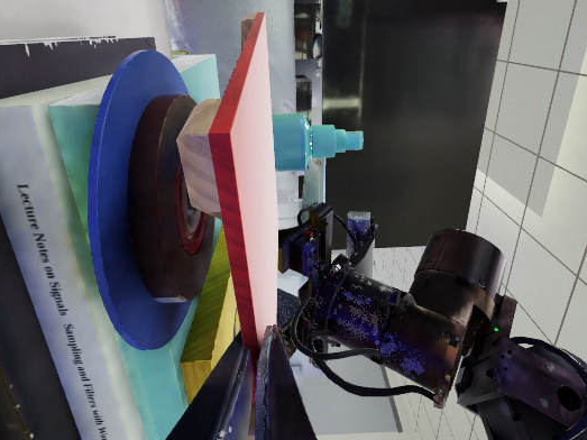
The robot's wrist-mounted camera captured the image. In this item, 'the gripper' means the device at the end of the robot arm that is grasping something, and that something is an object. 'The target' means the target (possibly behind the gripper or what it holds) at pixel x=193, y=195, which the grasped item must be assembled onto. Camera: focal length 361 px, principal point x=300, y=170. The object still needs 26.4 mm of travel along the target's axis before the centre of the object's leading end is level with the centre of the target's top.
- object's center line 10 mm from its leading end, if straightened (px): x=268, y=204
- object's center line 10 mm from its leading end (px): x=268, y=204

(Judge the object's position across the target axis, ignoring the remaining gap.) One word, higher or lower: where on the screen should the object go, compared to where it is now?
higher

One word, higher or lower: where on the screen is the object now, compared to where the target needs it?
lower
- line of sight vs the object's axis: 82°

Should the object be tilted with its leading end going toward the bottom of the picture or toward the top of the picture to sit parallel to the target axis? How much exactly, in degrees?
0°
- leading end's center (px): x=244, y=205
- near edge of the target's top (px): x=155, y=195
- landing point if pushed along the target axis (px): x=181, y=207

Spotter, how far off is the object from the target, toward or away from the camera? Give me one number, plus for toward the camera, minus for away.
+19.6 mm
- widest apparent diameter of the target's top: 206 px
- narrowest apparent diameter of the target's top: 59 px
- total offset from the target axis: 20.2 mm
